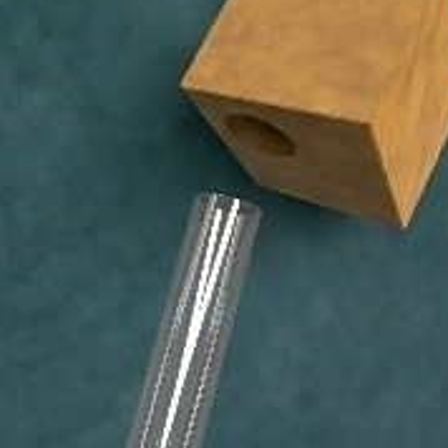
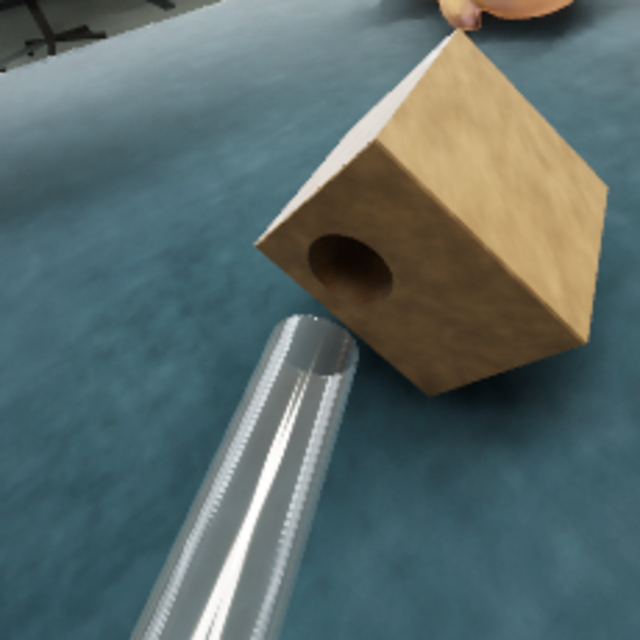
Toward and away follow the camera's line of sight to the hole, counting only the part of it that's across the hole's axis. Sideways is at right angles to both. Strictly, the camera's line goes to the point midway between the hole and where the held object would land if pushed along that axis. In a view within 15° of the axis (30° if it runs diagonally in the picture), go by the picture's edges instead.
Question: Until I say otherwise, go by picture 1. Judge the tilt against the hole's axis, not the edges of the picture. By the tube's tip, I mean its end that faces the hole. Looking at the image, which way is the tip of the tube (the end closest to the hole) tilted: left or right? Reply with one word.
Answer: left
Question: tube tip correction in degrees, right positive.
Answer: 12
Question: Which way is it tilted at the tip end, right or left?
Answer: left
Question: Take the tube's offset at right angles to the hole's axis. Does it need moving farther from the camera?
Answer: No.
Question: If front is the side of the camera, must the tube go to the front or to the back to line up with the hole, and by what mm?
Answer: To the front, 2.5 mm.
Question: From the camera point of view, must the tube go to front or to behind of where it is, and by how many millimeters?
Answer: To front, 2.5 mm
